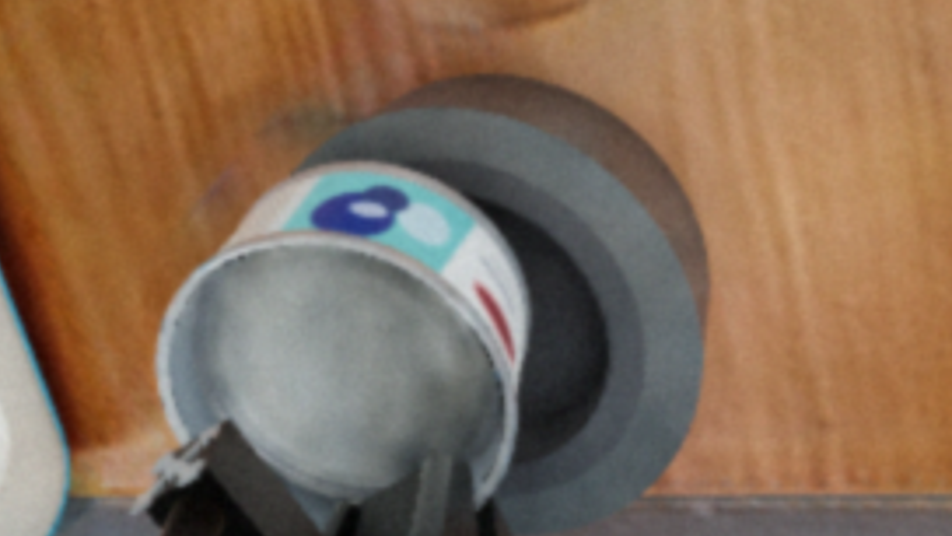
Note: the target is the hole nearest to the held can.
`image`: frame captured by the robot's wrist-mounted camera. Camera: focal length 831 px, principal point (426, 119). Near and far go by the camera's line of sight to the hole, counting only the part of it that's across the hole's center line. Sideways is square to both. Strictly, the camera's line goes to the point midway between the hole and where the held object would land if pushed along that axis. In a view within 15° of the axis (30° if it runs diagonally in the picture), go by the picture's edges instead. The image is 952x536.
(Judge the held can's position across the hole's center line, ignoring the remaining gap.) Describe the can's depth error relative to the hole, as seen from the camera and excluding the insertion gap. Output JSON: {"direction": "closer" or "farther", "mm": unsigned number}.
{"direction": "closer", "mm": 2.5}
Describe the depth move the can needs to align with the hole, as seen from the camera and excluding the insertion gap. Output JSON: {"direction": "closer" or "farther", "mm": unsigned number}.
{"direction": "farther", "mm": 2.5}
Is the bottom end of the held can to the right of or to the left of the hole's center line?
Left
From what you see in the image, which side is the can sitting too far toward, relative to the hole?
The left
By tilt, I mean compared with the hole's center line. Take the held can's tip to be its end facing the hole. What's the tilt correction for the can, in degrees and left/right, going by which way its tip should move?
10.1° right
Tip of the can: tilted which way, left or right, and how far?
10.1° to the left
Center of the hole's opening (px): (456, 334)
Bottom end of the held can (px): (374, 303)
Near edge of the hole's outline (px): (541, 228)
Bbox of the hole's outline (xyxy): [322, 192, 608, 467]
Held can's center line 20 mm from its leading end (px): (348, 360)
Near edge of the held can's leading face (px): (456, 189)
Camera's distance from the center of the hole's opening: 19.3 cm
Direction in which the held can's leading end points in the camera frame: [0.19, -0.33, 0.92]
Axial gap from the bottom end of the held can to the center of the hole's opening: 13.6 mm
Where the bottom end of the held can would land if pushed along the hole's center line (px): (399, 276)
